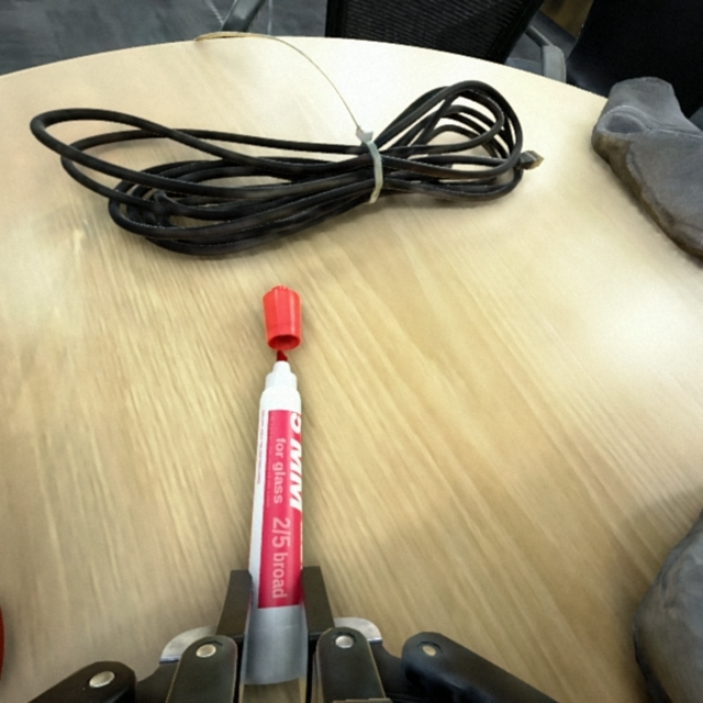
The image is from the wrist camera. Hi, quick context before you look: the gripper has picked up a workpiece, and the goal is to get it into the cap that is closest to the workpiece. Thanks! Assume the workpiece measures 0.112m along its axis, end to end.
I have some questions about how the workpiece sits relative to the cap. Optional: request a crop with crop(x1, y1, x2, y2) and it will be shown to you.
crop(210, 310, 320, 420)
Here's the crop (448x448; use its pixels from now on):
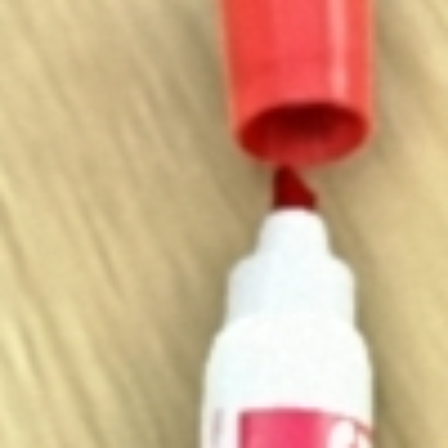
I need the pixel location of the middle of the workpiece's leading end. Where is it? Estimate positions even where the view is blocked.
x=288, y=172
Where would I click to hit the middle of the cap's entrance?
x=303, y=134
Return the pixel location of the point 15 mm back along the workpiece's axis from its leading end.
x=284, y=294
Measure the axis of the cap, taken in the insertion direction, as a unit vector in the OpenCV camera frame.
[-0.14, -0.87, 0.48]
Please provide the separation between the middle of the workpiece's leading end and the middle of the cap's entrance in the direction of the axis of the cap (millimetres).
3
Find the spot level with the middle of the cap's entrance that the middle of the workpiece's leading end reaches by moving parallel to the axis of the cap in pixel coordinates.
x=287, y=145
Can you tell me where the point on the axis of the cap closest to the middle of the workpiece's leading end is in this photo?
x=304, y=160
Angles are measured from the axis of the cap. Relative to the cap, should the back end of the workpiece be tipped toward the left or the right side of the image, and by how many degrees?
Toward the right side, 5 degrees
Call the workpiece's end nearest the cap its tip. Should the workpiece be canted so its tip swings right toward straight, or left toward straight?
Left
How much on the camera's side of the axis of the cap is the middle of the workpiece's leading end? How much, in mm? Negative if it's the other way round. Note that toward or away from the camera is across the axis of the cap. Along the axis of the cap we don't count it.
-2
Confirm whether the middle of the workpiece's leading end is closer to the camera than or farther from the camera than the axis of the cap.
Farther
